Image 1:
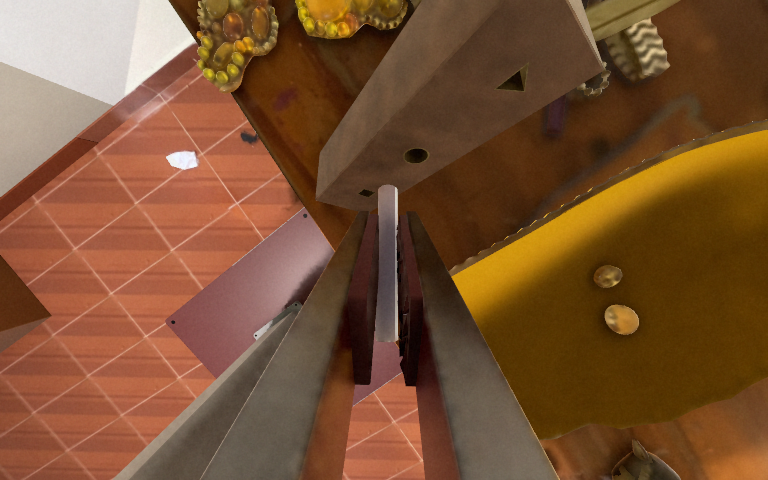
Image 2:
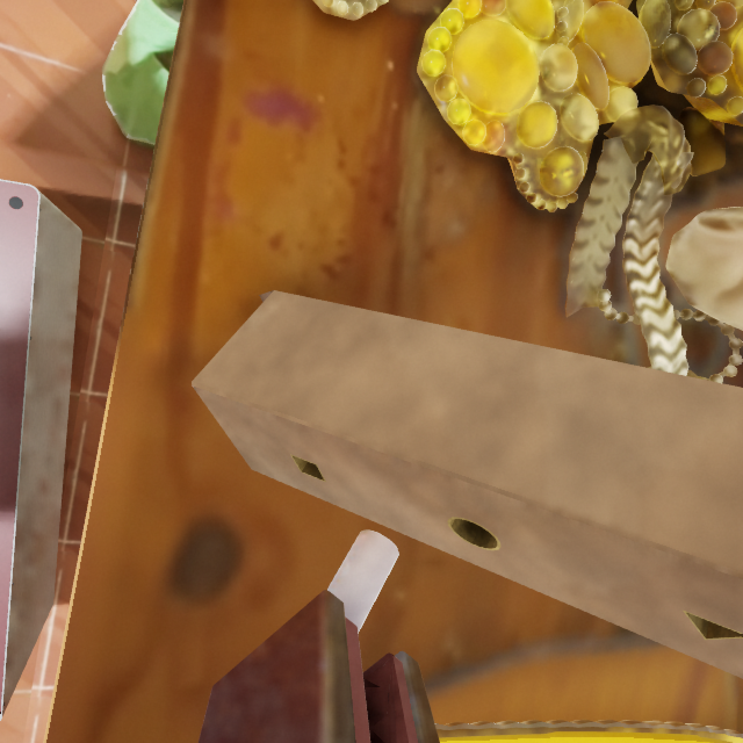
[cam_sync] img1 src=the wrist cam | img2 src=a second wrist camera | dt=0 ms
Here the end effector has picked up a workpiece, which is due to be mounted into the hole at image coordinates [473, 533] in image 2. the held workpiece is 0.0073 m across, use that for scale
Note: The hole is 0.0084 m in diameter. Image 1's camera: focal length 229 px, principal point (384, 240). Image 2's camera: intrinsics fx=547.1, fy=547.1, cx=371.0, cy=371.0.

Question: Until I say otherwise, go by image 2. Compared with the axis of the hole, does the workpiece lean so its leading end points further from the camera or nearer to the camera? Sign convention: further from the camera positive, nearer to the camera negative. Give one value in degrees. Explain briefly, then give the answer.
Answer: If it were straight, the workpiece would be seen about 73° from end-on
It's seen about 73° from end-on
Its rear end leans 73 - 73 = 0°
Final answer: 0

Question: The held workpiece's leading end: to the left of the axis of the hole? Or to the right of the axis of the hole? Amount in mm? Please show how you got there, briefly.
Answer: Leading end at (380, 540), hole at (473, 533)
Gap along the axis ≈ 8.4 mm
Pushed straight in, it lands at (404, 498)
Its miss has a component of 78.0 px to the left
Scale that way ≈ 6.07 px/mm
Offset = 78.0 / 6.07 = 12.9 mm
Final answer: left, 12.9 mm
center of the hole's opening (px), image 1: (415, 156)
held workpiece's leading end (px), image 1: (387, 188)
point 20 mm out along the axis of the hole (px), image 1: (417, 208)
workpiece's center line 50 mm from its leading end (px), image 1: (386, 329)
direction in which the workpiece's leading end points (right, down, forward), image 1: [0.01, -0.96, 0.27]
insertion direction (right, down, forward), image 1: [0.01, -0.96, 0.27]
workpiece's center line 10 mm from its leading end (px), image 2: (350, 596)
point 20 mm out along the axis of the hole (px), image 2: (420, 651)
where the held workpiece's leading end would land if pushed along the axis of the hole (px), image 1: (388, 169)

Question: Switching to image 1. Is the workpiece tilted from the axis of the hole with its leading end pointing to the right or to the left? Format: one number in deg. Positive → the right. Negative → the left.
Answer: 0
